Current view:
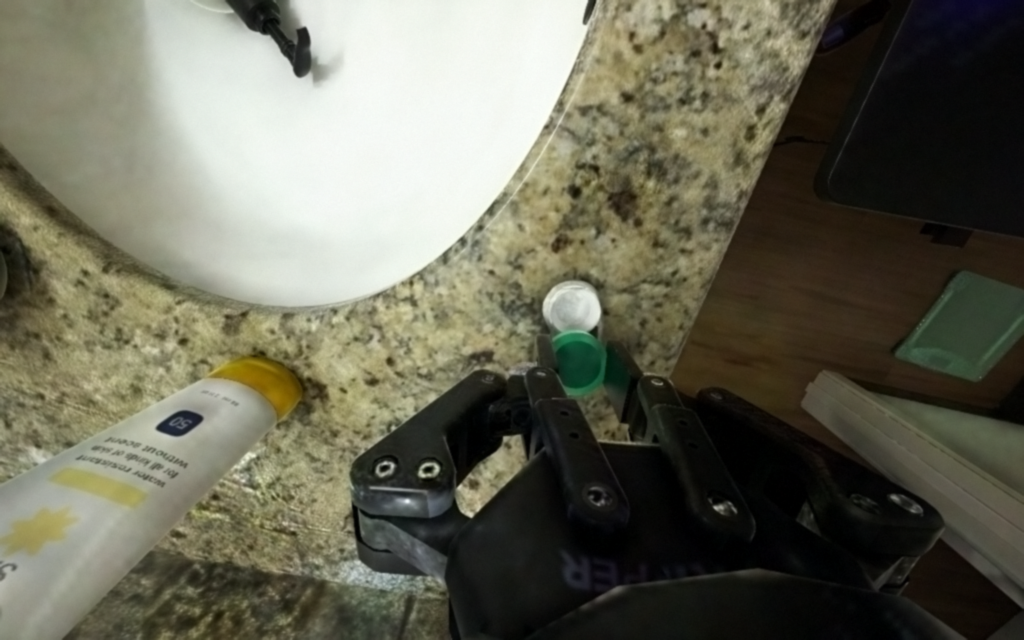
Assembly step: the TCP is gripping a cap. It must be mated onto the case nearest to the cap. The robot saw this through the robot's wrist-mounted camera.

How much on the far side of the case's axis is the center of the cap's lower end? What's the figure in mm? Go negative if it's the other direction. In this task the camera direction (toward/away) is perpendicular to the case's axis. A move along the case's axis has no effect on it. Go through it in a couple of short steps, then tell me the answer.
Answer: Leading end at [573, 359], case at [574, 313]
Gap along the axis ≈ 13.5 mm
Pushed straight on, it lands at [570, 348]
Its miss has a component of 31.8 px to the far side
Scale that way ≈ 1.73 px/mm
Offset = 31.8 / 1.73 = 18.4 mm
Final answer: 18.4

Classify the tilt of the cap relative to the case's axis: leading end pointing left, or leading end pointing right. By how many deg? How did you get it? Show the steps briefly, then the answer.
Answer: Leading end at [573, 359]
10 mm back along its center line: [577, 365]
If it were straight, that would be at [576, 369]
The difference has a component of 2.1 px right
At about 2.12 px/mm, that's 2.1 / 2.12 = 1.0 mm
Its rear end leans asin(1.0 / 10) = 6° that way, so its leading end points left
Final answer: Left, 6°

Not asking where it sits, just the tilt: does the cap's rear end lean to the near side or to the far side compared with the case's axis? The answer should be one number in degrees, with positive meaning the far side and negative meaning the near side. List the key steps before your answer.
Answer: If it were straight, the cap would be seen about 29° from end-on
It's seen about 18° from end-on
Its rear end leans 29 - 18 = 11° to the near side, so its leading end points to the far side
Final answer: -11
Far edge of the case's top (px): [581, 335]
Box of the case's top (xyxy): [548, 288, 600, 336]
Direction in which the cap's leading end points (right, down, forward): [0.01, -0.15, 0.99]
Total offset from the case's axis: 20.0 mm
